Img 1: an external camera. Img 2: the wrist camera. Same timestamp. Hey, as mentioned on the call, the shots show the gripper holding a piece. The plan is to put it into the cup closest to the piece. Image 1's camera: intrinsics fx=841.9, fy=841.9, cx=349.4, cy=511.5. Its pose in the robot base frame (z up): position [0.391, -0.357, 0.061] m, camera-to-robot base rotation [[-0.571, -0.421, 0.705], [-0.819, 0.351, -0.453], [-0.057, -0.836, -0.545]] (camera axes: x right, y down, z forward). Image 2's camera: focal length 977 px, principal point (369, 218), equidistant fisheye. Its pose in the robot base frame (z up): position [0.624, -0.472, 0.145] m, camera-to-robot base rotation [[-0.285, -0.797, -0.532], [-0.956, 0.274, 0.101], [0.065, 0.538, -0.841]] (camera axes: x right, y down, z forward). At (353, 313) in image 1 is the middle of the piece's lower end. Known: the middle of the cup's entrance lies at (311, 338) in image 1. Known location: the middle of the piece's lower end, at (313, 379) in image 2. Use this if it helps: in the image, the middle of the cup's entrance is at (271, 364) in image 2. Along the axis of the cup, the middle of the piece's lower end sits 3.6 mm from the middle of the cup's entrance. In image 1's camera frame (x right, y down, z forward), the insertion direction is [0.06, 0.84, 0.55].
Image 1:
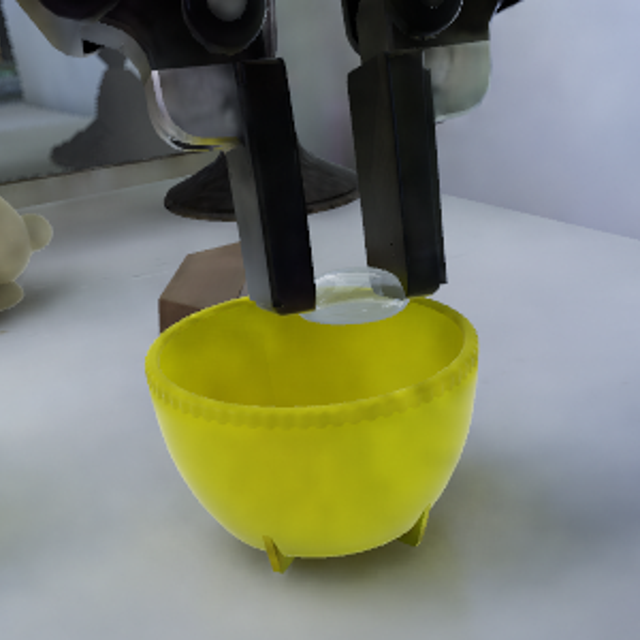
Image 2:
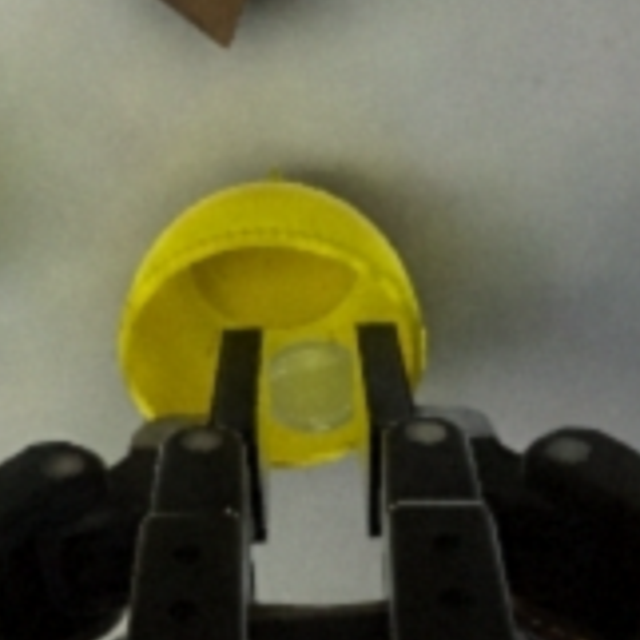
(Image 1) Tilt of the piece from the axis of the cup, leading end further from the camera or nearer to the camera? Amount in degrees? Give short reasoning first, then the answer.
If it were straight, the piece would be seen about 70° from end-on
It's seen about 76° from end-on
Its tail end leans 76 - 70 = 6° further from the camera, so its leading end points nearer to the camera
=> 6° nearer
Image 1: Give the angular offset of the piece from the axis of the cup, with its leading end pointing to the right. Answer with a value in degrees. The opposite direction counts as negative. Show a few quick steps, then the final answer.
Leading end at (353, 313)
10 mm back along its center line: (348, 254)
If it were straight, that would be at (350, 255)
The difference has a component of 1.3 px to the left
At about 5.95 px/mm, that's 1.3 / 5.95 = 0.2 mm
Its tail end leans asin(0.2 / 10) = 1° that way, so its leading end points to the right
=> 1
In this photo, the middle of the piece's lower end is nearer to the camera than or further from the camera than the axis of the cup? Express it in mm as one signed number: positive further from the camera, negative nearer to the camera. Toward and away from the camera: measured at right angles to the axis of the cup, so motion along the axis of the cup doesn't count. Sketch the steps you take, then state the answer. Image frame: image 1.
Image 1: leading end at (353, 313), cup at (311, 338)
Image 2: leading end at (313, 379), cup at (271, 364)
Let g be the gap along the axis, d the offset away from image 1's camera, and s the offset to the right in image 1
s ≈ 7.7 mm
In image 1 it looks 3.7 mm out along the axis: 0.93 g + 0.36 d - 0.01 s = 3.7
In image 2 it looks 2.5 mm out along the axis: 0.66 g - 0.74 d + 0.15 s = 2.5
Solving: g = 3.5 mm, d = 1.3 mm
=> 1.3
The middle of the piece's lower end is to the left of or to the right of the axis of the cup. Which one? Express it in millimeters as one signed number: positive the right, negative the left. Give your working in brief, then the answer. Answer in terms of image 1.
Leading end at (353, 313), cup at (311, 338)
Gap along the axis ≈ 3.6 mm
Pushed straight in, it lands at (354, 332)
Its miss has a component of 43.6 px to the right
Scale that way ≈ 5.7 px/mm
Offset = 43.6 / 5.7 = 7.6 mm
=> 7.6
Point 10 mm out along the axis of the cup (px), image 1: (306, 282)
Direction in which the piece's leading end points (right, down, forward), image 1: [0.08, 0.89, 0.45]
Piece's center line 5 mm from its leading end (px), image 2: (314, 395)
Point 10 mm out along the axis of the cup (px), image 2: (270, 401)
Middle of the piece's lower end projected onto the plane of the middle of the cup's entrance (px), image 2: (313, 366)
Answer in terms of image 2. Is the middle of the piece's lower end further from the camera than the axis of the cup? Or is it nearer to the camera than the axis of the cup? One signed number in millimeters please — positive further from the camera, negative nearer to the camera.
0.4
